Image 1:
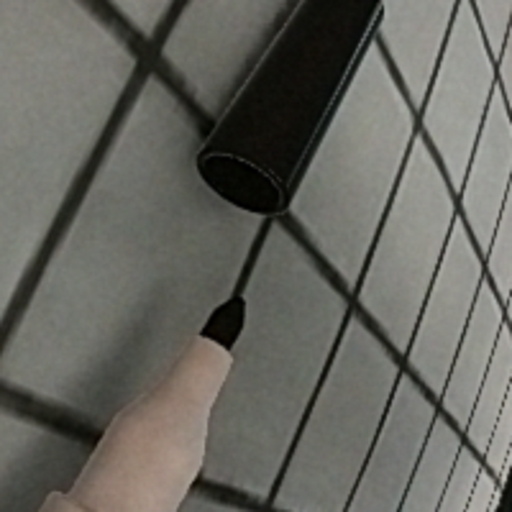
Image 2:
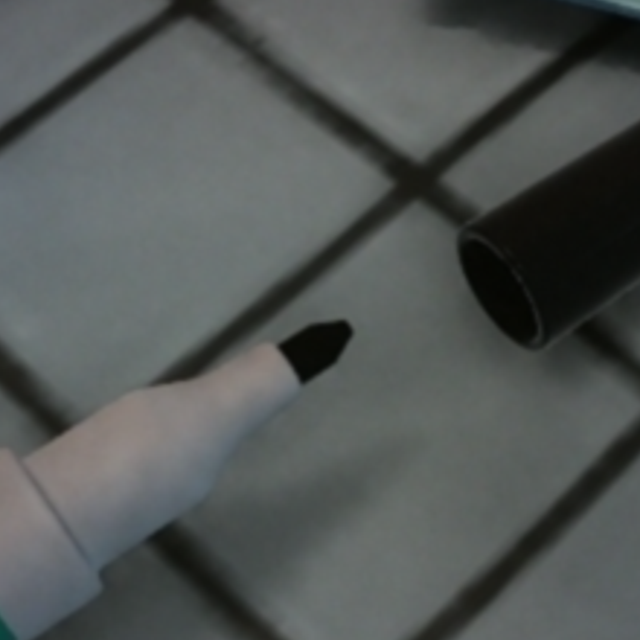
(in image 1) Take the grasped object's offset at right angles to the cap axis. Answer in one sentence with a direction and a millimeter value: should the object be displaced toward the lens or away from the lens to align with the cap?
It should be displaced 7.1 mm away from the lens.
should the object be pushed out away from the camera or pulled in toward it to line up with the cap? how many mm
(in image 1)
pushed out away from the camera, 7.1 mm
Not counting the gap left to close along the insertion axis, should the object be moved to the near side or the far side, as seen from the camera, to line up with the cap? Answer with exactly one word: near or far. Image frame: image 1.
far
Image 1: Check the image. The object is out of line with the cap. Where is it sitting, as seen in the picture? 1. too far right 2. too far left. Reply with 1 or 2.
1
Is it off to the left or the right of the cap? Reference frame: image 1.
right
